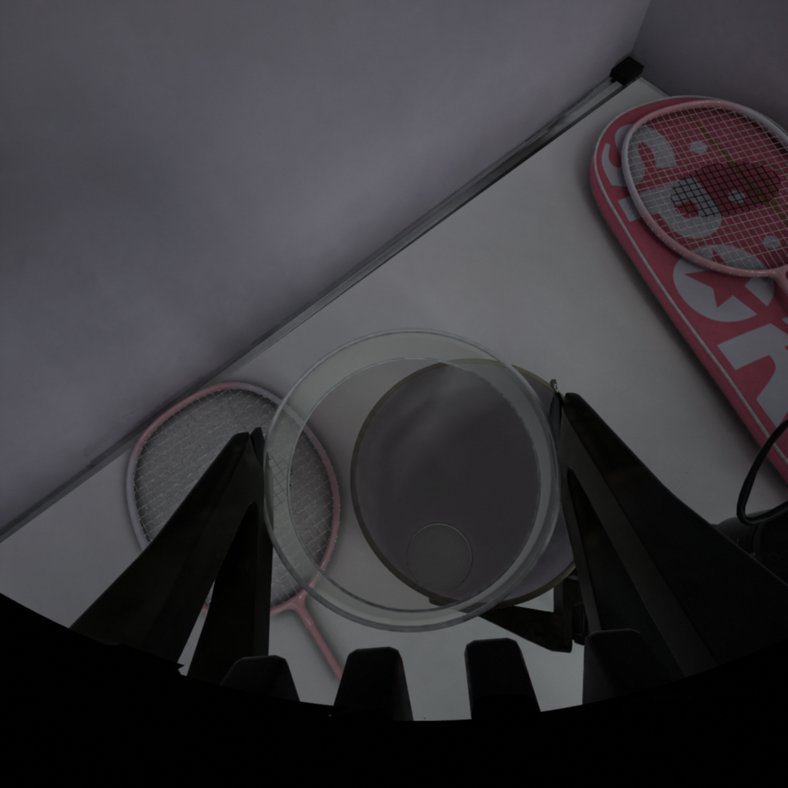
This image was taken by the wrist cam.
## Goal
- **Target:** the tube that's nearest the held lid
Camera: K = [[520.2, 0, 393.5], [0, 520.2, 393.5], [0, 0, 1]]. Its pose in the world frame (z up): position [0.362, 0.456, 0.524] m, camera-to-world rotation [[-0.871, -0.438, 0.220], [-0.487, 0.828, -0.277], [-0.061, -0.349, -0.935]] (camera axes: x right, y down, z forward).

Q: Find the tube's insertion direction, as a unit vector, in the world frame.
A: [0.00, 0.00, -1.00]

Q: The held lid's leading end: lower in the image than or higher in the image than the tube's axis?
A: lower

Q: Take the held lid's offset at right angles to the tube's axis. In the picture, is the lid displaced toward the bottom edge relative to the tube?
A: Yes
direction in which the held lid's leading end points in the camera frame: [0.11, 0.31, 0.95]
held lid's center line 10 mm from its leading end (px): [407, 468]
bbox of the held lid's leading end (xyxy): [286, 358, 540, 613]
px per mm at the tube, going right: 3.9
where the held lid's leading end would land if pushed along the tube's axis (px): [411, 483]

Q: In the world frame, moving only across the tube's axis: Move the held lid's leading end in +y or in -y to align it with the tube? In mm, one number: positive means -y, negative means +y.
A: 10.1

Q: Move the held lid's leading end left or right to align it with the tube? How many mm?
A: 16.3 mm right

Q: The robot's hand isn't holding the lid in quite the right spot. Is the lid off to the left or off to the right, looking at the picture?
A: It's off to the left.
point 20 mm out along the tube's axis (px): [482, 454]
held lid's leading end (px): [410, 475]
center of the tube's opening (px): [475, 473]
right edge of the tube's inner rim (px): [598, 471]
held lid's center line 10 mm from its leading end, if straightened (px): [409, 466]
